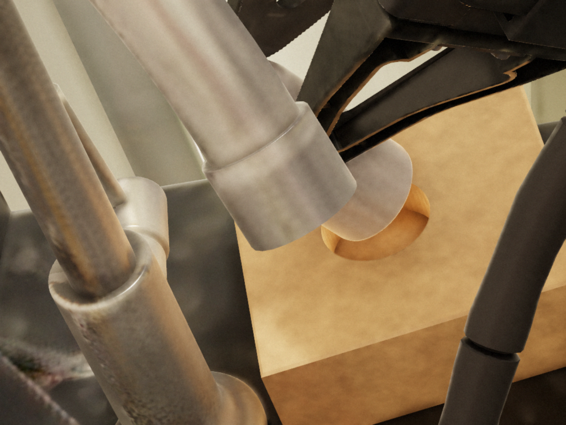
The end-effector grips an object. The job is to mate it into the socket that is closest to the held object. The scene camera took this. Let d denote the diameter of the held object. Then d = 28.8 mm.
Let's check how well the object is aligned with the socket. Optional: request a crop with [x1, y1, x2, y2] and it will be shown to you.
[280, 40, 500, 260]
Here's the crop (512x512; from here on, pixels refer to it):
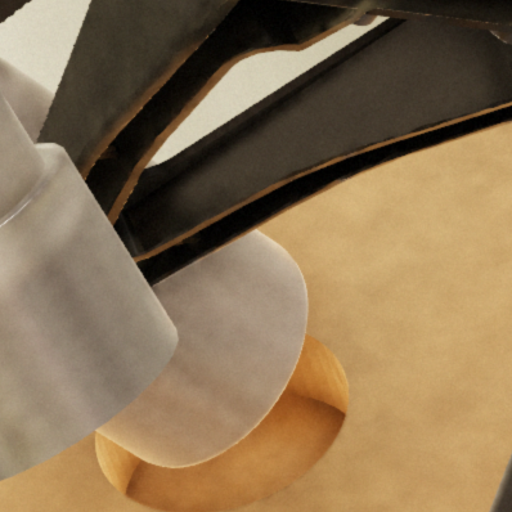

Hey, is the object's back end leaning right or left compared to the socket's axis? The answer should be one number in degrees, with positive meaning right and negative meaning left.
-29

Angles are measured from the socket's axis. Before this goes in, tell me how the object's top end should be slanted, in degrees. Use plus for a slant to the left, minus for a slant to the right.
-29°

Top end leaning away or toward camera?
toward

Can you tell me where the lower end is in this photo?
(219, 357)

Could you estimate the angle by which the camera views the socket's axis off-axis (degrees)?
47

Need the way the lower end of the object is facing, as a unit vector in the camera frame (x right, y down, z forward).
[0.69, 0.42, 0.58]

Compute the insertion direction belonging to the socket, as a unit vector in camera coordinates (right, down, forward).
[0.28, 0.69, 0.67]

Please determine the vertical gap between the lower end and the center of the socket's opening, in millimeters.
8.3

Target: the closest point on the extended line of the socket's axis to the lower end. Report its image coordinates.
(202, 366)

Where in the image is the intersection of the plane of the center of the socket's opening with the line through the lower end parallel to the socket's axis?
(237, 408)

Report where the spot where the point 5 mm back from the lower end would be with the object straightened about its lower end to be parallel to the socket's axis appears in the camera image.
(208, 327)

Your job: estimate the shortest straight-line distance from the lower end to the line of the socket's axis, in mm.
2.1
